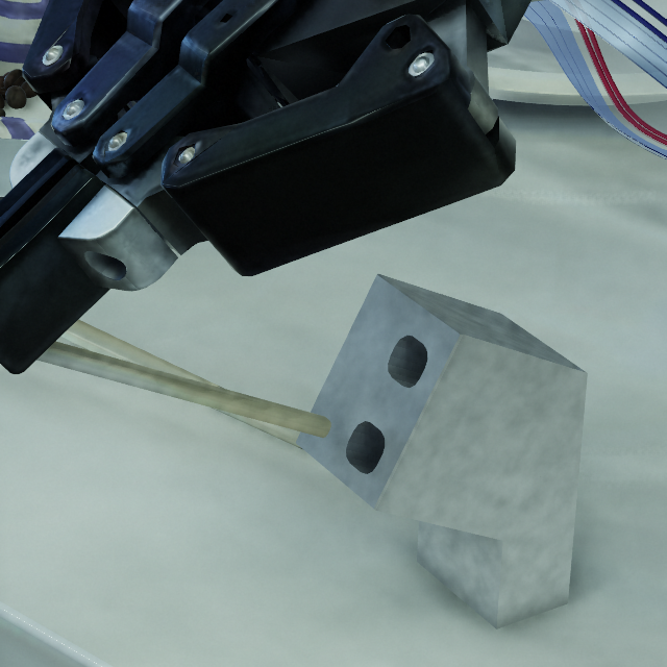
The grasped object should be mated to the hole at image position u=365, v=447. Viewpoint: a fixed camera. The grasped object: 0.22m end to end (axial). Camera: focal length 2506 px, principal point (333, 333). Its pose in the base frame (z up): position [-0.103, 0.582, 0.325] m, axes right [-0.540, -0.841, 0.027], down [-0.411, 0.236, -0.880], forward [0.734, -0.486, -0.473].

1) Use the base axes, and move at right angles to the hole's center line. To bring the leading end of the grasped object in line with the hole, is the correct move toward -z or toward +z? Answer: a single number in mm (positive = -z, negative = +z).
-0.2

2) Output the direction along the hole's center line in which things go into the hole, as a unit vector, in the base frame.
[0.00, -0.88, -0.48]

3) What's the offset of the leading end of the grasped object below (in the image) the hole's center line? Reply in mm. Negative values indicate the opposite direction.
-2.1

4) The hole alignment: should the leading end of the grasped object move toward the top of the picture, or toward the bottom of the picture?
down

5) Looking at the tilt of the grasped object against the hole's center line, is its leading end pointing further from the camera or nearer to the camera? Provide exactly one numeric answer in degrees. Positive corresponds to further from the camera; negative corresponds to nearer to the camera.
-1

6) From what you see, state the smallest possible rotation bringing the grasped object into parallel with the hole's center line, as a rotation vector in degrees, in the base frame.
[0, 0, 1]

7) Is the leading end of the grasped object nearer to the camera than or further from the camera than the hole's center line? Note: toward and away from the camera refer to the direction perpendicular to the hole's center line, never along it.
further

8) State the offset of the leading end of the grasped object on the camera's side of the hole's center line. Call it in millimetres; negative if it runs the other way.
-7.7

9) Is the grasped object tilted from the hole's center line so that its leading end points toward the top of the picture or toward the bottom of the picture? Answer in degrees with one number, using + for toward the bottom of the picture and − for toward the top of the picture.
1

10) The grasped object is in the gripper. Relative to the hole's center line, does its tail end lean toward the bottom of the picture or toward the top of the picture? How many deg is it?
up, 1 degree

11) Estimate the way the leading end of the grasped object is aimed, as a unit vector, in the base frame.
[-0.01, -0.87, -0.49]

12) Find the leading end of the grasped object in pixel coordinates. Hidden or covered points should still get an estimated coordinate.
(323, 426)

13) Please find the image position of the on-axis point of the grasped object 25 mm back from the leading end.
(234, 402)

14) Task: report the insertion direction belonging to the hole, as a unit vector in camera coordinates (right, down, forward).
[0.73, 0.22, 0.65]

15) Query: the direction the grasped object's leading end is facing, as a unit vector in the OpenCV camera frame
[0.73, 0.23, 0.64]

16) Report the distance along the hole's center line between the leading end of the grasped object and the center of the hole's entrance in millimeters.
6.4 mm

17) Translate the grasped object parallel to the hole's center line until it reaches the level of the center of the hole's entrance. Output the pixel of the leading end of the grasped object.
(344, 432)
